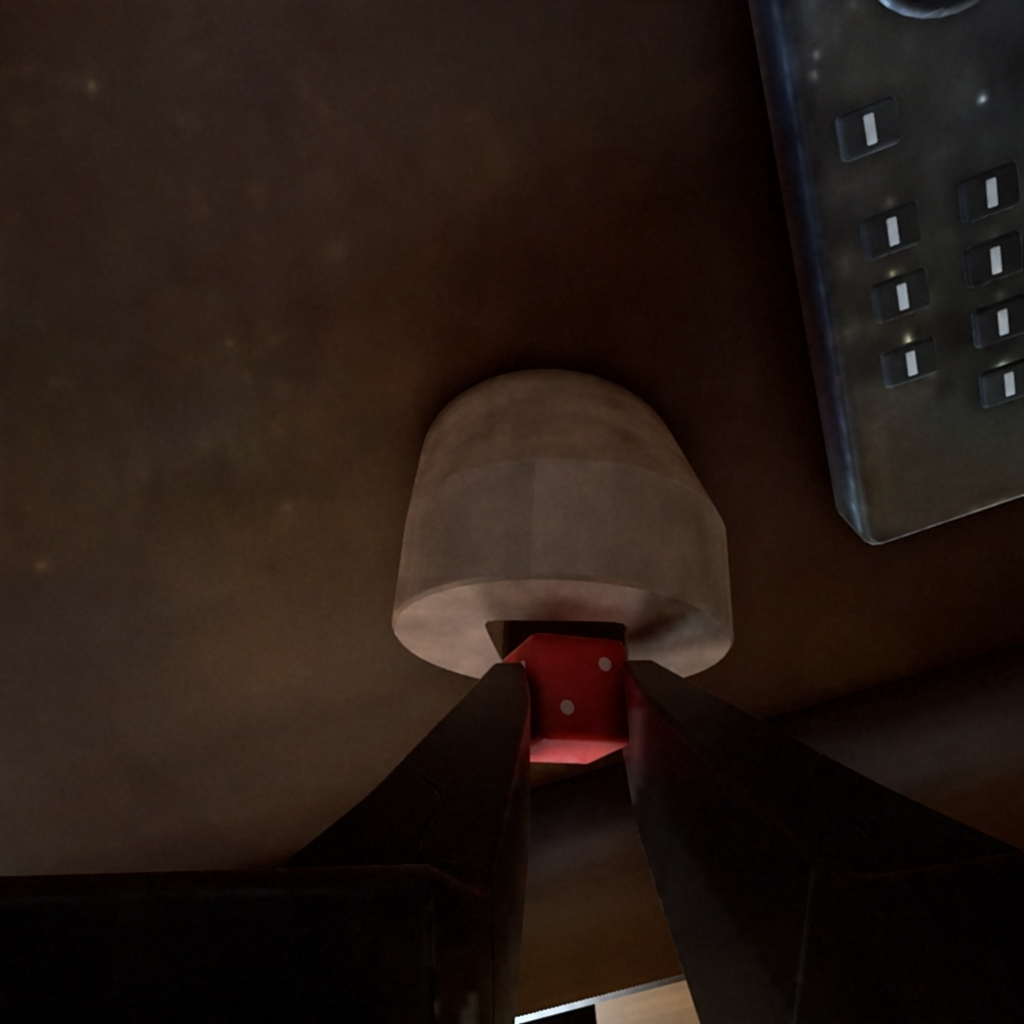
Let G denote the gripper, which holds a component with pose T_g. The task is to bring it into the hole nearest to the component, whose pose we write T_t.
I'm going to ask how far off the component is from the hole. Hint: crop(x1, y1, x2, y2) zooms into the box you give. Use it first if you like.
crop(390, 530, 660, 800)
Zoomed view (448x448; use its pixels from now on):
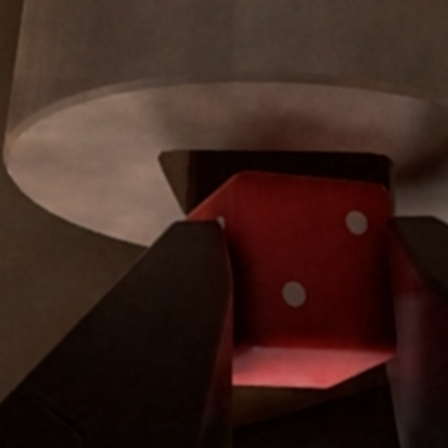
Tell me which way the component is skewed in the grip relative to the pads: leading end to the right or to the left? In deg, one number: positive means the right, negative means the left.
-1
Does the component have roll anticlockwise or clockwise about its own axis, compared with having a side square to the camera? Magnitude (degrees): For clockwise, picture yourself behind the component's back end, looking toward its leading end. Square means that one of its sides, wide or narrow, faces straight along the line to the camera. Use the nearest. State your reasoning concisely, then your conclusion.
Across its leading end, its midline runs from (203, 191) to (355, 205)
Square to the camera, that would run from (198, 204) to (365, 193)
So it's rolled about 26° clockwise
=> 26 degrees clockwise
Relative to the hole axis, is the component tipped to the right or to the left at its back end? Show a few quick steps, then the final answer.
Leading end at (281, 198)
10 mm back along its center line: (290, 318)
If it were straight, that would be at (277, 319)
The difference has a component of 13.4 px to the right
At about 12.5 px/mm, that's 13.4 / 12.5 = 1.1 mm
Its back end leans asin(1.1 / 10) = 6° that way, so its leading end points to the left
=> Right
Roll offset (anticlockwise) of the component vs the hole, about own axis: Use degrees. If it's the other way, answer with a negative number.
-29
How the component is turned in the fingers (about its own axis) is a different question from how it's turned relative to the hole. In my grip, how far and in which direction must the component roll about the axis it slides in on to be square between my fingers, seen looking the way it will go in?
20° counterclockwise
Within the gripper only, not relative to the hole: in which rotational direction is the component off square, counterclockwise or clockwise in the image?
Clockwise
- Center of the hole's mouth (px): (281, 190)
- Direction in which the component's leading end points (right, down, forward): [-0.04, -0.87, 0.48]
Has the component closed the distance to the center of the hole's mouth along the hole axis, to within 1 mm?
Yes
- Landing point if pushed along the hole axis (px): (281, 188)
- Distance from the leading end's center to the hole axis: 0.4 mm
